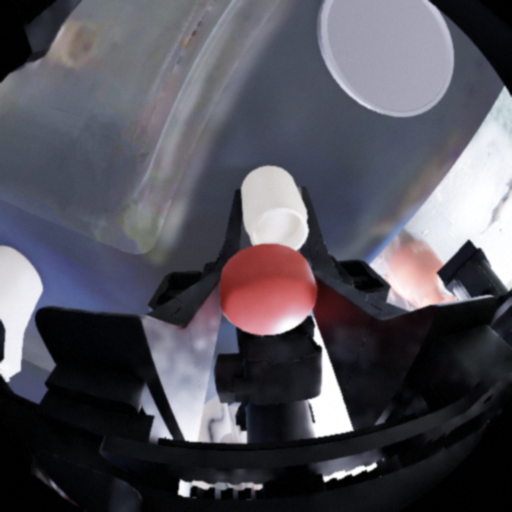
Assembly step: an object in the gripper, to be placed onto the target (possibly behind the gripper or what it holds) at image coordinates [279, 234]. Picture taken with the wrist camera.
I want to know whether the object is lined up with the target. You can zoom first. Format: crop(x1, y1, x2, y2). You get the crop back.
crop(180, 170, 380, 370)
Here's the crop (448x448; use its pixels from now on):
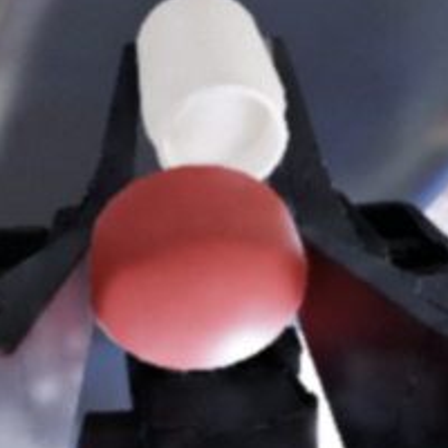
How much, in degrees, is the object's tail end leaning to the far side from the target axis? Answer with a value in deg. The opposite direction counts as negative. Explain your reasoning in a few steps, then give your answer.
If it were straight, the object would be seen about 47° from end-on
It's seen about 41° from end-on
Its tail end leans 47 - 41 = 6° to the near side, so its leading end points to the far side
Answer: -6
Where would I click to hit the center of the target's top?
(222, 143)
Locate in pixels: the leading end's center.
(193, 252)
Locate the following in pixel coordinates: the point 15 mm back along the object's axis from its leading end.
(200, 305)
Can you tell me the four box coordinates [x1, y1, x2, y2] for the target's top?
[157, 85, 286, 193]
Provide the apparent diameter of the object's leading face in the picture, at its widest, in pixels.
206 px
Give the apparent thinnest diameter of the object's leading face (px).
155 px
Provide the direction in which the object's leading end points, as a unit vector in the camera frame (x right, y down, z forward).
[-0.06, -0.57, 0.82]
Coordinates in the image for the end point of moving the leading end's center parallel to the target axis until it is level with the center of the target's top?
(179, 146)
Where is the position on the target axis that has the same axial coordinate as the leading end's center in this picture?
(247, 247)
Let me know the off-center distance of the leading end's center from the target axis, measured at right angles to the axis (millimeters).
11.1 mm
